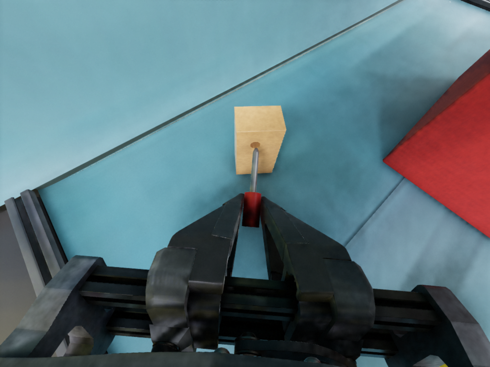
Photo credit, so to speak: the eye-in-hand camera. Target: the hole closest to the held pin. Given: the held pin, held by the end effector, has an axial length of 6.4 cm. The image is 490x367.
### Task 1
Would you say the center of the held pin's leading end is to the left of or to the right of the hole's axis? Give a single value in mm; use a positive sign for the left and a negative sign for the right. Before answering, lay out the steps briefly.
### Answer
Leading end at (256, 148), hole at (255, 145)
Gap along the axis ≈ 7.1 mm
Pushed straight in, it lands at (255, 141)
Its miss has a component of 0.6 px to the right
Scale that way ≈ 1.17 px/mm
Offset = 0.6 / 1.17 = 0.5 mm
Answer: -0.5

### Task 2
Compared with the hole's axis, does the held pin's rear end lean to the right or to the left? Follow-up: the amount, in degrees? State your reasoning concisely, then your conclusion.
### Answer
Leading end at (256, 148)
50 mm back along its center line: (251, 208)
If it were straight, that would be at (263, 204)
The difference has a component of 13.0 px to the left
At about 1.34 px/mm, that's 13.0 / 1.34 = 9.7 mm
Its rear end leans asin(9.7 / 50) = 11° that way, so its leading end points to the right
Answer: 11° left

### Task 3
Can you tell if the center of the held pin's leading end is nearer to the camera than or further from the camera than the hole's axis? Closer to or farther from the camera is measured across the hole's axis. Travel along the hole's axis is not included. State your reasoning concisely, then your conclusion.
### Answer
Leading end at (256, 148), hole at (255, 145)
Gap along the axis ≈ 7.1 mm
Pushed straight in, it lands at (255, 141)
Its miss has a component of 3.5 px nearer to the camera
Scale that way ≈ 0.73 px/mm
Offset = 3.5 / 0.73 = 4.8 mm
Answer: nearer

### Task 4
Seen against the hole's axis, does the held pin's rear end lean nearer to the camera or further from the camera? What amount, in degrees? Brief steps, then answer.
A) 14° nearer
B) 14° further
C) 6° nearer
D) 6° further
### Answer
If it were straight, the held pin would be seen about 54° from end-on
It's seen about 68° from end-on
Its rear end leans 68 - 54 = 14° further from the camera, so its leading end points nearer to the camera
Answer: B
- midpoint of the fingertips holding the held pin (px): (252, 201)
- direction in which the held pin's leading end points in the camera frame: [0.08, -0.98, 0.20]
